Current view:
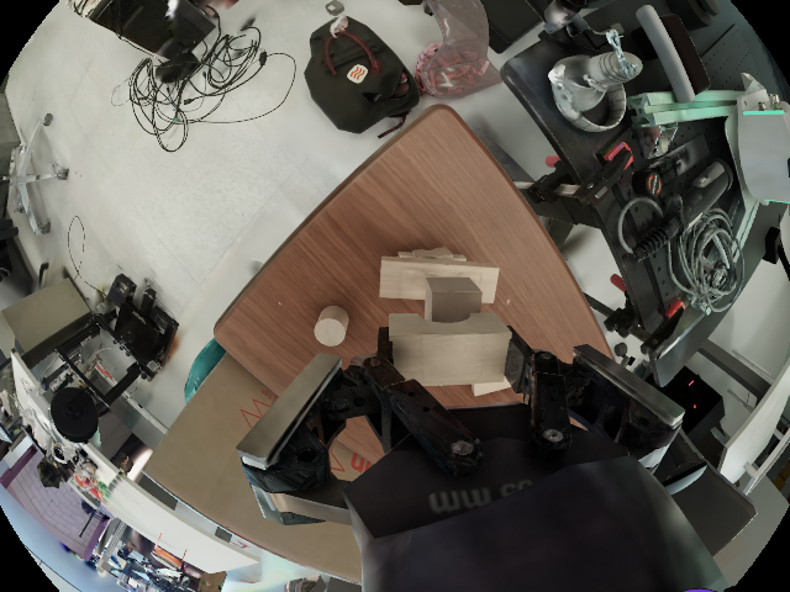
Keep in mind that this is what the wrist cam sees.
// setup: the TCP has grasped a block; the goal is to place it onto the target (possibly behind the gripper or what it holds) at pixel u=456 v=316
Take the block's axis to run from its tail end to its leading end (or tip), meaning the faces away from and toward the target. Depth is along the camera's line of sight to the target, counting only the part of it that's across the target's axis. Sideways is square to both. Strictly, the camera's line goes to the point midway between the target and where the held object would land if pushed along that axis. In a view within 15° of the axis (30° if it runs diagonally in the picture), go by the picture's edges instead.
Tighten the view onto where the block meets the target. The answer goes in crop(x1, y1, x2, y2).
crop(350, 260, 520, 430)
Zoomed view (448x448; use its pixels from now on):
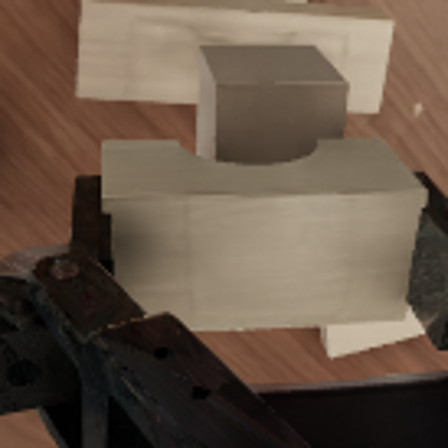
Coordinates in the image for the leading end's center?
(242,201)
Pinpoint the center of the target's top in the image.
(280,148)
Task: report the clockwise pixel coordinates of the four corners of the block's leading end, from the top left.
(101,139), (382,136), (367,254), (101,261)
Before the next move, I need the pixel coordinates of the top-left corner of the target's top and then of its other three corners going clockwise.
(215,84), (351,81), (338,207), (210,212)
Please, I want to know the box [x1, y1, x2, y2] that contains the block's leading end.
[101, 136, 382, 261]
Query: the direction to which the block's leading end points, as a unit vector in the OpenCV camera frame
[-0.02, -0.29, 0.96]
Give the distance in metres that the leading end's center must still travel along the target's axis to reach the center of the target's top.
0.0025 m
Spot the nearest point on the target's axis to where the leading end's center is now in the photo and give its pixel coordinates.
(282,153)
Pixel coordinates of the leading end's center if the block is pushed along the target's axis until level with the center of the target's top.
(240,195)
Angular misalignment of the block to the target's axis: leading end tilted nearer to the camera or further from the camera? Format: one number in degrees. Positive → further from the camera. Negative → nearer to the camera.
+3
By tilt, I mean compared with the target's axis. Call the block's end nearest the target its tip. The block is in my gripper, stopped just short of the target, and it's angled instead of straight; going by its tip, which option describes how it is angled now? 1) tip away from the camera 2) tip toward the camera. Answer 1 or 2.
1
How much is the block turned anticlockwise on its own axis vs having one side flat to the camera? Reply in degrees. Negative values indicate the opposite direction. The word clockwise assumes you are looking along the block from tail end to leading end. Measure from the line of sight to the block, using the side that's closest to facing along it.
-23
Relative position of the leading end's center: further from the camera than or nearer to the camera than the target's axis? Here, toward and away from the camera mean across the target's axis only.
further
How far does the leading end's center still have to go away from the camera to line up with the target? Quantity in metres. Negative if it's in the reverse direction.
-0.0068
